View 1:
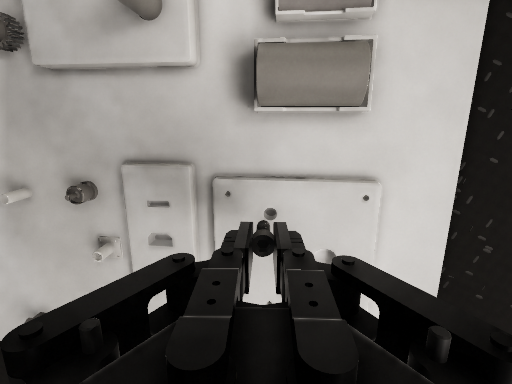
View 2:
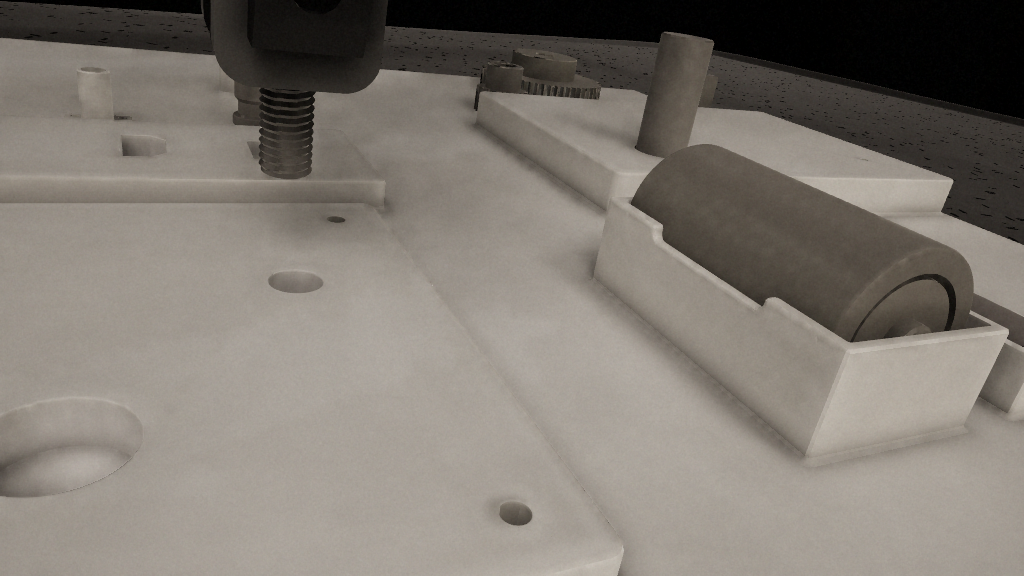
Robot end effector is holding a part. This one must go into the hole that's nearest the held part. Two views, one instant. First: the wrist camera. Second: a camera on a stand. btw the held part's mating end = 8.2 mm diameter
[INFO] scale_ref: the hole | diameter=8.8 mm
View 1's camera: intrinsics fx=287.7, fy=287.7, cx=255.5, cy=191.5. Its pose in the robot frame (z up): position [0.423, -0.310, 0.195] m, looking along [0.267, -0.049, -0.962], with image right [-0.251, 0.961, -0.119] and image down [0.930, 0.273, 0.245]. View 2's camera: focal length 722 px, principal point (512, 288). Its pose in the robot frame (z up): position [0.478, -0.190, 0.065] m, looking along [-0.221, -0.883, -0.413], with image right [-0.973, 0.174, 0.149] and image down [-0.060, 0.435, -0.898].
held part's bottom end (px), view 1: (263, 226)
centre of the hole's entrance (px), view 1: (270, 214)
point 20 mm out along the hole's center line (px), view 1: (267, 224)
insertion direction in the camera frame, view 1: [0.12, -0.24, 0.96]
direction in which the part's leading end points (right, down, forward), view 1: [0.03, -0.25, 0.97]
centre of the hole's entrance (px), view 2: (296, 280)
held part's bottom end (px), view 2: (285, 169)
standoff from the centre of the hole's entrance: 18.9 mm
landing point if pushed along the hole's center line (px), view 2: (283, 274)
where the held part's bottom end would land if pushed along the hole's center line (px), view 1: (266, 216)

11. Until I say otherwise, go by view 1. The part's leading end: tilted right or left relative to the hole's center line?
left

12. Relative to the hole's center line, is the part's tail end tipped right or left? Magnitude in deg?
right, 5°

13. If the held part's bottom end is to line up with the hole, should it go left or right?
right

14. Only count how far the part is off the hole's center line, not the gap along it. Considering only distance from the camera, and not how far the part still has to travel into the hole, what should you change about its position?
Move it closer to the camera

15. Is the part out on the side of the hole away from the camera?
Yes

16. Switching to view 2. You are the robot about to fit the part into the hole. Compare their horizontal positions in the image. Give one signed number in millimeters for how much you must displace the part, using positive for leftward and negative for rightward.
-2.1 mm

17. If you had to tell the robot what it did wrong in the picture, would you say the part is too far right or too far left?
I'd say it's too far left.
